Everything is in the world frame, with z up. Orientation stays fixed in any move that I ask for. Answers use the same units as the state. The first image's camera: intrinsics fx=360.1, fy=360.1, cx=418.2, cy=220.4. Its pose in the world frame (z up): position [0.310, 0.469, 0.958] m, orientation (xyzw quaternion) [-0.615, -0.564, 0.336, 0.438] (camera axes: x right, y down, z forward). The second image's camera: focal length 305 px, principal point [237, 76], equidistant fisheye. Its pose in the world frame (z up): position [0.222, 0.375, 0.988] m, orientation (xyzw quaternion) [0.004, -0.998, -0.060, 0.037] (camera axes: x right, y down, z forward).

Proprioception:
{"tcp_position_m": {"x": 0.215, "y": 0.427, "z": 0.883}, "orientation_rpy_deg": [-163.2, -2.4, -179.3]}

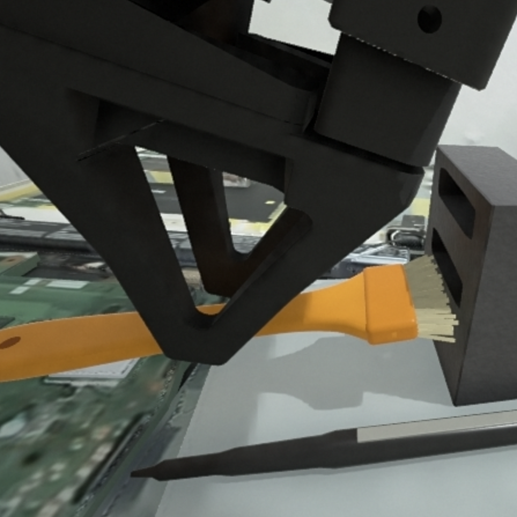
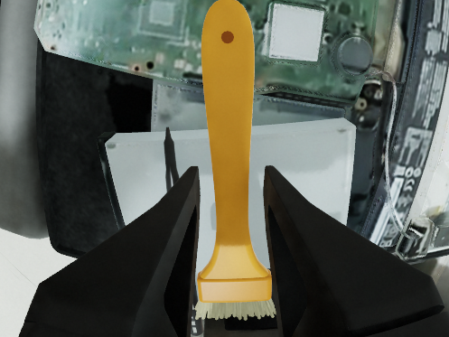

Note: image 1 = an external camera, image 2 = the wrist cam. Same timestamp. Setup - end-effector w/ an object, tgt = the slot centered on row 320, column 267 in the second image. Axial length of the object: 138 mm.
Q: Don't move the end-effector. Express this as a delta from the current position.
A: {"x": 0.000, "y": 0.000, "z": 0.000}
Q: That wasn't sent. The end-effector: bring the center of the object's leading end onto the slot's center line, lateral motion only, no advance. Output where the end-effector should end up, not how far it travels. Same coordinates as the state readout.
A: {"x": 0.201, "y": 0.426, "z": 0.886}
